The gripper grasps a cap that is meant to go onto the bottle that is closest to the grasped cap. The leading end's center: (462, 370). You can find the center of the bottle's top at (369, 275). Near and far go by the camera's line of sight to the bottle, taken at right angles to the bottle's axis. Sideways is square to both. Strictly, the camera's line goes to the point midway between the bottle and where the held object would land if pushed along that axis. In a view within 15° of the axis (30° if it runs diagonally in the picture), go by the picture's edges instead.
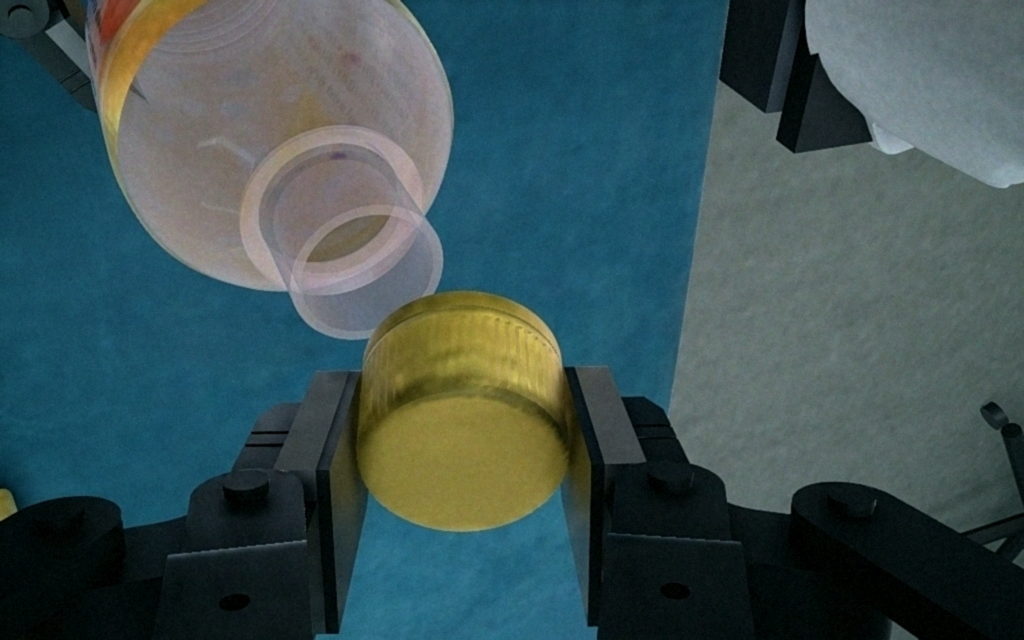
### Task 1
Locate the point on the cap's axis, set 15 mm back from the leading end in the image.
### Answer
(463, 439)

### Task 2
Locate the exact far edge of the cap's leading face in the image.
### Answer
(495, 436)

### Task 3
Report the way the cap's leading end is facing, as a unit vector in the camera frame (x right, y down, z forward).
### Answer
[-0.04, -0.62, 0.78]

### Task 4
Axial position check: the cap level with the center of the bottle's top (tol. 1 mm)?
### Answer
No

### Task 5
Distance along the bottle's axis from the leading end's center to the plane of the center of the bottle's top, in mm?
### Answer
18.2 mm

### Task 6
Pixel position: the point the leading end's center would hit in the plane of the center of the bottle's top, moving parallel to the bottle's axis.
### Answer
(424, 305)

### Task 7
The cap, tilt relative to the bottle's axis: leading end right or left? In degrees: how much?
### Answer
19 degrees right

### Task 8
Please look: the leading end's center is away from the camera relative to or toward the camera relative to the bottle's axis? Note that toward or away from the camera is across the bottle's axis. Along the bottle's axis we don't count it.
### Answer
Away

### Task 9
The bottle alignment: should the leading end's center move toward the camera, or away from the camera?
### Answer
Toward
